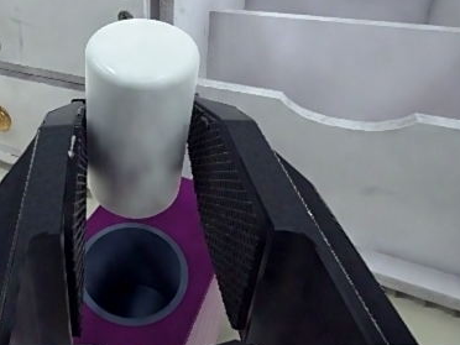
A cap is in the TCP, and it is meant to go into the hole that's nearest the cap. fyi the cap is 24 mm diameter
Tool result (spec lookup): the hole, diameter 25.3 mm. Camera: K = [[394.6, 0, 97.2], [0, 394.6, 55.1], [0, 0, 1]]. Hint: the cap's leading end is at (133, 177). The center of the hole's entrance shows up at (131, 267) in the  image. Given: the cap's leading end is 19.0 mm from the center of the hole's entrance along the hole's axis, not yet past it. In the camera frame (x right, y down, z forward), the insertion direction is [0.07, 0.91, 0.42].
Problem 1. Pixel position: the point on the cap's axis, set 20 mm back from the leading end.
(136, 123)
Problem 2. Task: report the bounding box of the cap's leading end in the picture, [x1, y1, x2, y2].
[87, 142, 179, 219]
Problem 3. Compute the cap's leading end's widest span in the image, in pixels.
92 px
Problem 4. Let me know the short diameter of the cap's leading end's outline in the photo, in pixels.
76 px
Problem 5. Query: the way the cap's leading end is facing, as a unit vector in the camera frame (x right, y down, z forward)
[0.01, 0.81, 0.59]
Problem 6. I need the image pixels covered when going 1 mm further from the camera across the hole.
3.5
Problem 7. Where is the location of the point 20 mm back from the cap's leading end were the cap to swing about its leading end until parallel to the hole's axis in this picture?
(130, 113)
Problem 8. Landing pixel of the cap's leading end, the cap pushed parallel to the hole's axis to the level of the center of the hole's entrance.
(135, 229)
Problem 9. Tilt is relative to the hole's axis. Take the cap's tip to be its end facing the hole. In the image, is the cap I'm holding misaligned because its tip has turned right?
No
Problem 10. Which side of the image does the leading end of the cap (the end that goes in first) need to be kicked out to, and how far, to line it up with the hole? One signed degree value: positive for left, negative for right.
-4°
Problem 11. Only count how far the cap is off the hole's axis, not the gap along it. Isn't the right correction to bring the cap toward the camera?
Yes
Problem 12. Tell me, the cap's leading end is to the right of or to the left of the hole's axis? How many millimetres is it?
right, 1.6 mm
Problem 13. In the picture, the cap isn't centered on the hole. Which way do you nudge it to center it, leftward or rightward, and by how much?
Leftward, 1.6 mm
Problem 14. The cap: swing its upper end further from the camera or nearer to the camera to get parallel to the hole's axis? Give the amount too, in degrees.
further, 11°
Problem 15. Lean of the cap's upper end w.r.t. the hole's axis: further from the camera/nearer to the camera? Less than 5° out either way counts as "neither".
nearer
